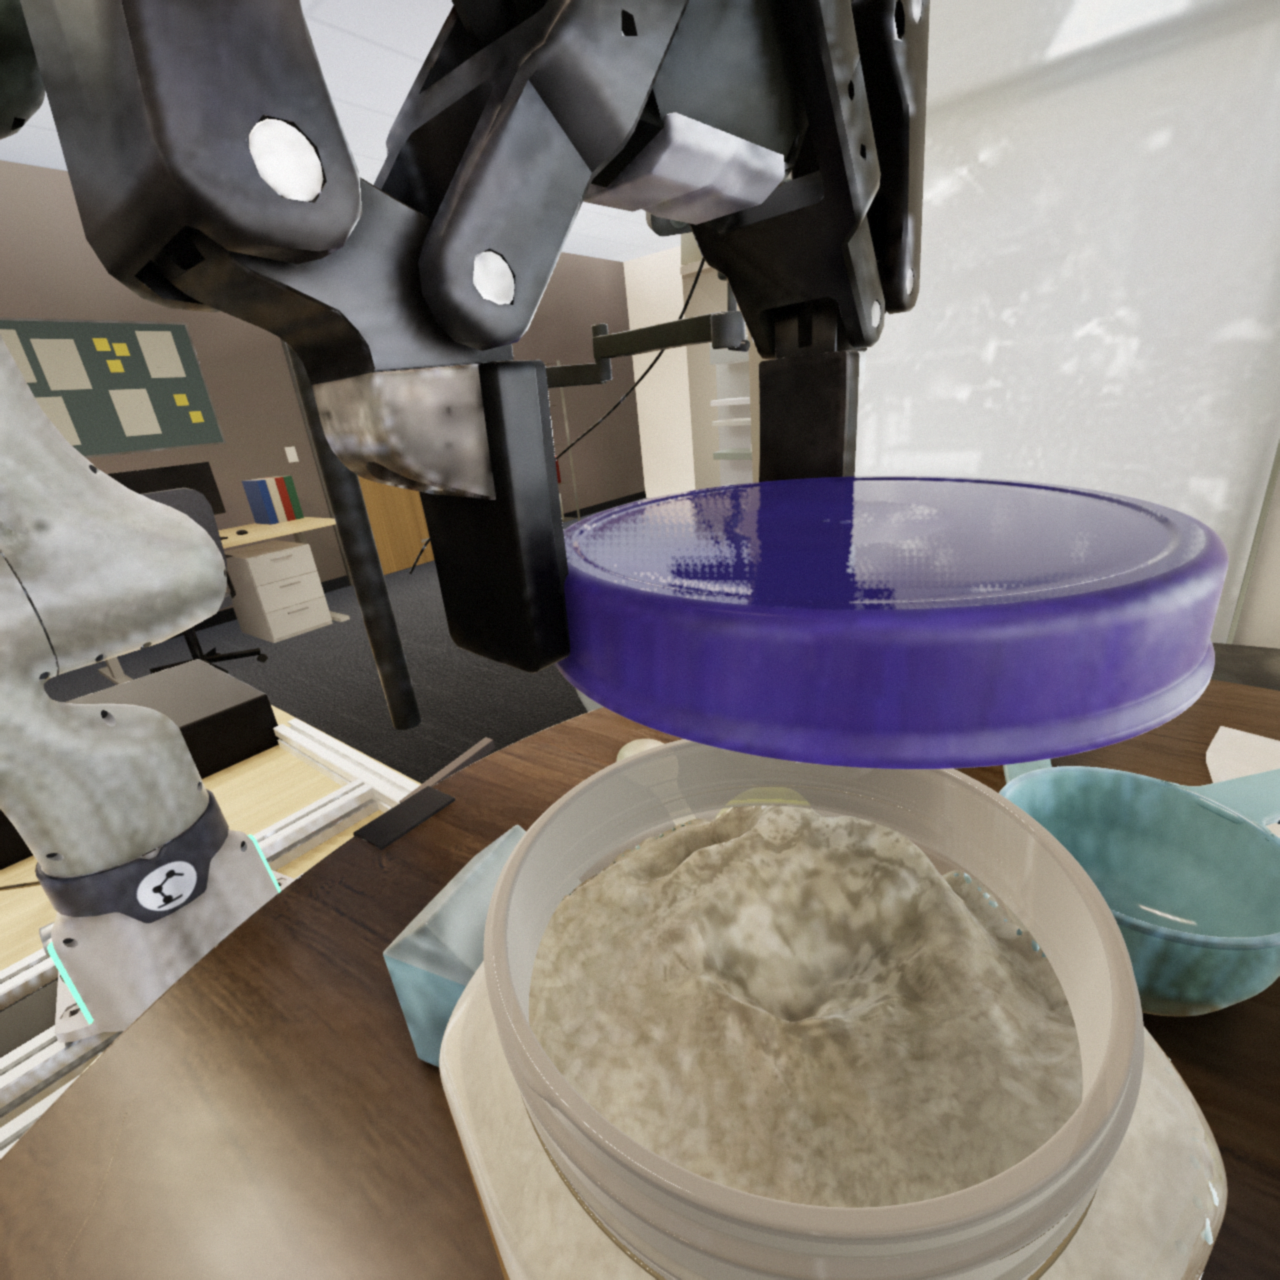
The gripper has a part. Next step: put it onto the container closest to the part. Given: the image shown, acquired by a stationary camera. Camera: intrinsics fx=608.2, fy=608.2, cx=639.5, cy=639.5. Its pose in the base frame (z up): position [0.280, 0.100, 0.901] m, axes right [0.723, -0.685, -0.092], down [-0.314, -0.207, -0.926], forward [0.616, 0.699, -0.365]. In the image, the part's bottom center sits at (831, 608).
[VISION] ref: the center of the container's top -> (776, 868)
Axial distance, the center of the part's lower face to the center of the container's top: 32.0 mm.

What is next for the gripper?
Move the part 8.1 mm to the left and 27.1 mm nearer to the camera. Then push it straight on.

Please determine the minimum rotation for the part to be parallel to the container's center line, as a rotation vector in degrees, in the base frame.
[-1, 0, 0]

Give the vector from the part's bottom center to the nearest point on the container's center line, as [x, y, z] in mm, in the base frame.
[-27.3, -7.6, 0.0]

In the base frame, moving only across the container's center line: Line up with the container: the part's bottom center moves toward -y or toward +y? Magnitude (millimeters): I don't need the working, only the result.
-y, 7.6 mm

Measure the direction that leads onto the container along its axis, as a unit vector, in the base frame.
[0.00, 0.00, -1.00]

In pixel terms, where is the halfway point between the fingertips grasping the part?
(700, 630)

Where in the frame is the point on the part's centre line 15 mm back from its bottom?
(834, 519)

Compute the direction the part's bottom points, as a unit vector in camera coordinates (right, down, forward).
[0.08, 0.92, 0.37]

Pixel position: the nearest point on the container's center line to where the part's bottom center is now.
(774, 676)

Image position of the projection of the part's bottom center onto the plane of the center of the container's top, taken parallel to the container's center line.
(827, 770)
